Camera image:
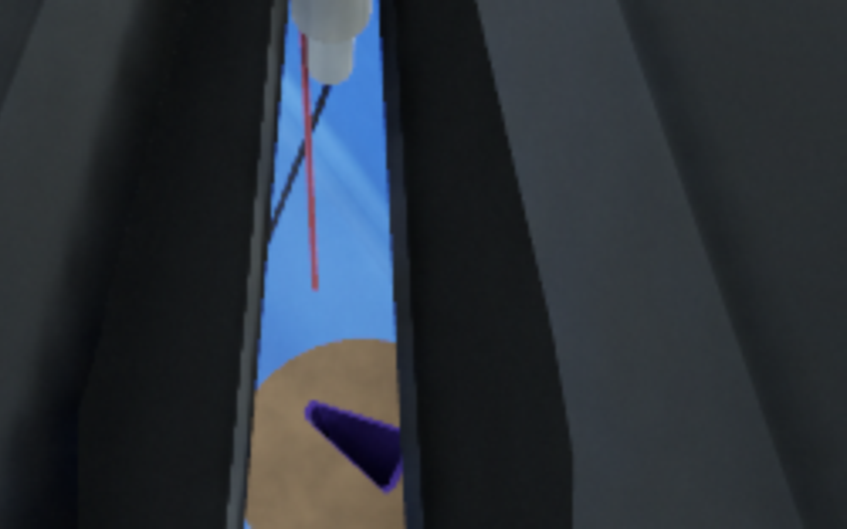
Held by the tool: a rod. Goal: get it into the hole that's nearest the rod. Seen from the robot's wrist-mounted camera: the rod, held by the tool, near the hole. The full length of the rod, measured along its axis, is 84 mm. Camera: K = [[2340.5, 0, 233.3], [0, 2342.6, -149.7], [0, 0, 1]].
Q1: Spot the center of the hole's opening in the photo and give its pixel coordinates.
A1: (349, 446)
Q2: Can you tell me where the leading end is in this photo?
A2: (286, 277)
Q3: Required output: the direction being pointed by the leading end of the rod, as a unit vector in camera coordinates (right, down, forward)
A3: [0.02, 0.64, 0.77]
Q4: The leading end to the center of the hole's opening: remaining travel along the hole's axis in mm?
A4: 9.8 mm
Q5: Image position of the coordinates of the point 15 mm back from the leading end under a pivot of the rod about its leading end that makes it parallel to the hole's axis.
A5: (227, 140)
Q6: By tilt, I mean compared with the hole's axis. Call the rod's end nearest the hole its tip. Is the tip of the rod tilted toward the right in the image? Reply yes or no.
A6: no
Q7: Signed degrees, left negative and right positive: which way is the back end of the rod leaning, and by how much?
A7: +11°
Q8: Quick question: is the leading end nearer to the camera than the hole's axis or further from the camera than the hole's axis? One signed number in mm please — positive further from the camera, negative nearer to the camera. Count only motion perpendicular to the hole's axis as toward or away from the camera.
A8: 6.9
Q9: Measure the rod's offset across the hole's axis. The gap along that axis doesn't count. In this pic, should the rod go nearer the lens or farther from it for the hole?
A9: Nearer
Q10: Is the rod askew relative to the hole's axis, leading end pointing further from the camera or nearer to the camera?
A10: further
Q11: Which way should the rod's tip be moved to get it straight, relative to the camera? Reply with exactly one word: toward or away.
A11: toward
